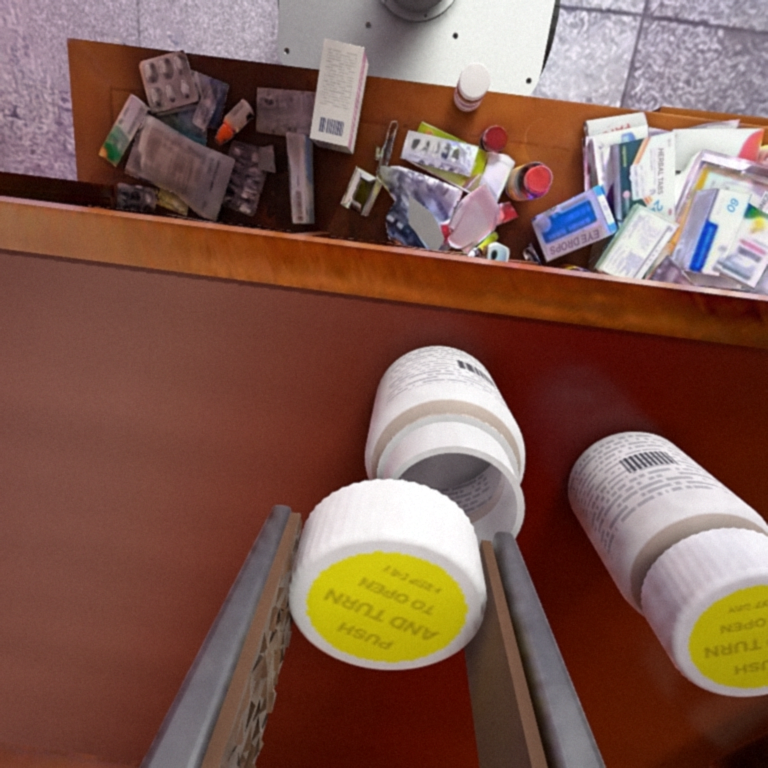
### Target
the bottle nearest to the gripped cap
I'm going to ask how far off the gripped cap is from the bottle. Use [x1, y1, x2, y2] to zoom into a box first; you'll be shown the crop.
[130, 240, 600, 710]
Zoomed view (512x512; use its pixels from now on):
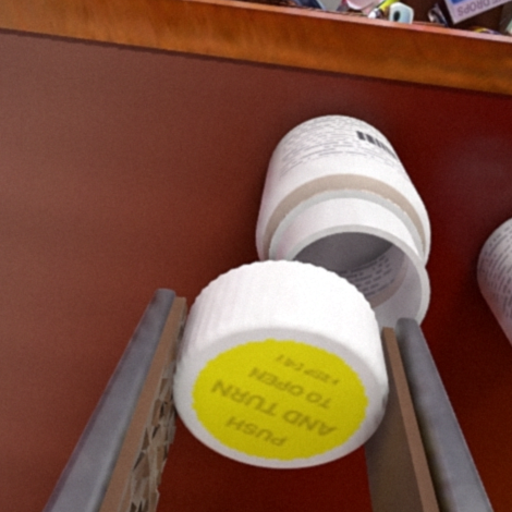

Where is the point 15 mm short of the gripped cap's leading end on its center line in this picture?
(278, 404)

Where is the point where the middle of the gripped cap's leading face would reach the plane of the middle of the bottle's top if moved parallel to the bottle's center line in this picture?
(282, 322)

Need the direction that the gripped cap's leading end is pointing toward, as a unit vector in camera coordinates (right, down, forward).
[0.04, -0.44, 0.89]

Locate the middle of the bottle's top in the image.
(350, 295)

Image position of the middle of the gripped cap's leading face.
(281, 337)

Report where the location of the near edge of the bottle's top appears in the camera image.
(349, 223)

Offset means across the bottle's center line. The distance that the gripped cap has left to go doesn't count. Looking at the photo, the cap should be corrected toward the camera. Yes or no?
Yes

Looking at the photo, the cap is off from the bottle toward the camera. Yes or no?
No

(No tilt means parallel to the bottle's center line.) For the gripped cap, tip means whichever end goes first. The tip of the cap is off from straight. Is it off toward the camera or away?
toward

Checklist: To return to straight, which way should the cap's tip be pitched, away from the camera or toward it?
The tip should be pitched 8° away from the camera.

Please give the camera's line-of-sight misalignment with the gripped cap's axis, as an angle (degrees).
46 degrees
